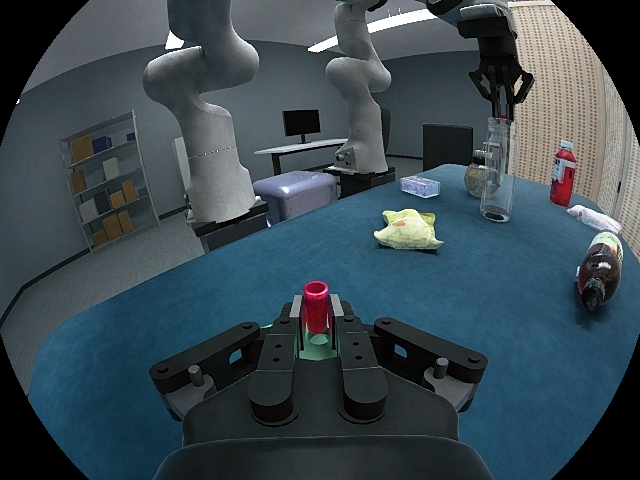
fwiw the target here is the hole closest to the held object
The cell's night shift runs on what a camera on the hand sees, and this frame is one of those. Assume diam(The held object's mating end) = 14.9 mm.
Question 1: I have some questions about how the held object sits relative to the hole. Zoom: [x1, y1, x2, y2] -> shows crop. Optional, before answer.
[260, 270, 360, 370]
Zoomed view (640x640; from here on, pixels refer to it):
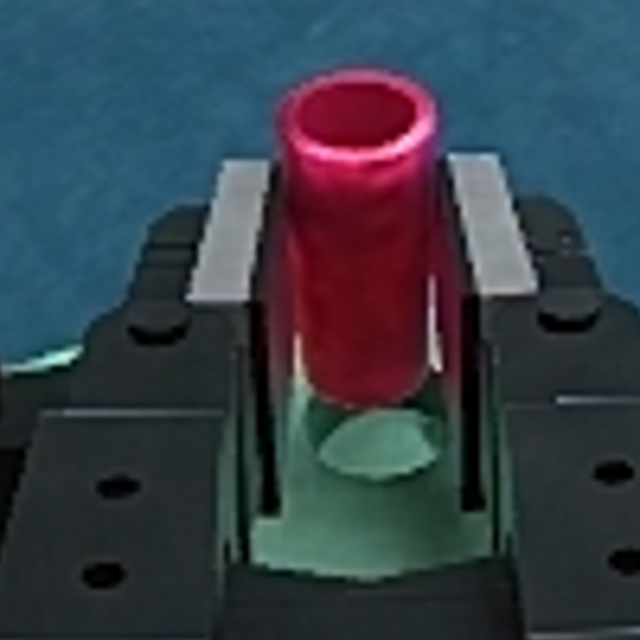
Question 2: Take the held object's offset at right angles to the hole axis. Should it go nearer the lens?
No
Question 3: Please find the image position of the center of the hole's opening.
(381, 414)
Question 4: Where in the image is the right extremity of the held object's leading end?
(429, 361)
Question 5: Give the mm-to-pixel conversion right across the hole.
8.2
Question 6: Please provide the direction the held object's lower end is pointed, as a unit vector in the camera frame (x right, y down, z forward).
[0.02, 0.92, 0.38]
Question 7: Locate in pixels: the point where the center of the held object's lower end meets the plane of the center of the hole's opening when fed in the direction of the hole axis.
(378, 441)
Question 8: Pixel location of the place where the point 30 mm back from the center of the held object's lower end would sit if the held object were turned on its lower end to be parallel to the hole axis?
(333, 173)
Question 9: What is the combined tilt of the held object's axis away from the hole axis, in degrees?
6°
